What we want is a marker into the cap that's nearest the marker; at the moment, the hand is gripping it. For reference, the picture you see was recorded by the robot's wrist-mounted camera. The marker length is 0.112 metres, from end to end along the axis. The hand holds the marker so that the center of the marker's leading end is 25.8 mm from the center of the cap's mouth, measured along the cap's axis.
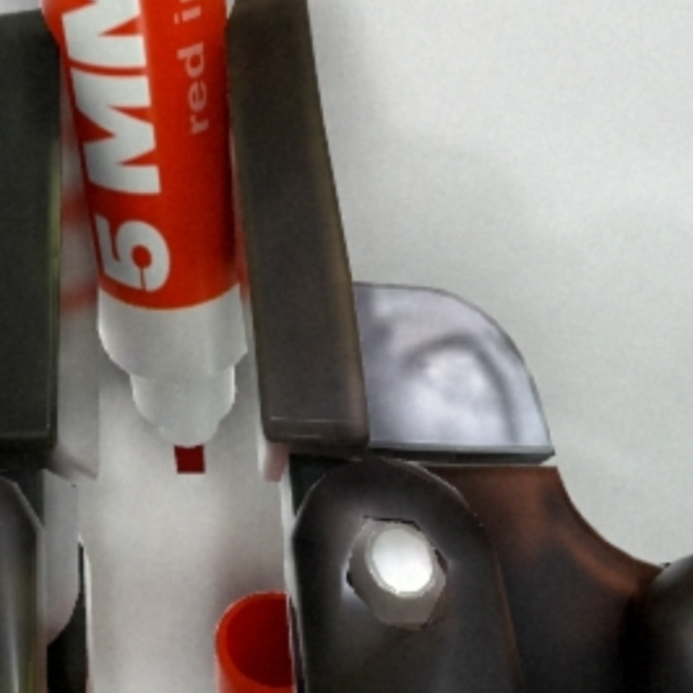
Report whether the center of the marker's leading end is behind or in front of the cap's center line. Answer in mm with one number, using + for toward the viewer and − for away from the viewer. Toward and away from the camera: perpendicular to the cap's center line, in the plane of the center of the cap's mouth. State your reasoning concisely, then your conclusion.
Leading end at [191, 462], cap at [275, 640]
Gap along the axis ≈ 25.8 mm
Pushed straight in, it lands at [216, 628]
Its miss has a component of 16.2 px away from the viewer
Scale that way ≈ 7.26 px/mm
Offset = 16.2 / 7.26 = 2.2 mm
So: -2.2
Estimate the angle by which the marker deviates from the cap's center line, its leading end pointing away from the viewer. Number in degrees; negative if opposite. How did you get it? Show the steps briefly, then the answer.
If it were straight, the marker would be seen about 48° from end-on
It's seen about 39° from end-on
Its tail end leans 48 - 39 = 9° toward the viewer, so its leading end points away from the viewer
So: 9
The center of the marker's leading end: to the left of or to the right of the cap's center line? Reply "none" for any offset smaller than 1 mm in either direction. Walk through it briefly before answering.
Leading end at [191, 462], cap at [275, 640]
Gap along the axis ≈ 25.8 mm
Pushed straight in, it lands at [216, 628]
Its miss has a component of 56.9 px to the left
Scale that way ≈ 8.23 px/mm
Offset = 56.9 / 8.23 = 6.9 mm
So: left
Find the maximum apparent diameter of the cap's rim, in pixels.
102
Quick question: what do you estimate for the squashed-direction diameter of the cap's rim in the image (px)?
87
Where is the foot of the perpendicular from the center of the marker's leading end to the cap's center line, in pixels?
[254, 471]
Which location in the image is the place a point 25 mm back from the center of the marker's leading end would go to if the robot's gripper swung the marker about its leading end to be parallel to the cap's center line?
[162, 276]
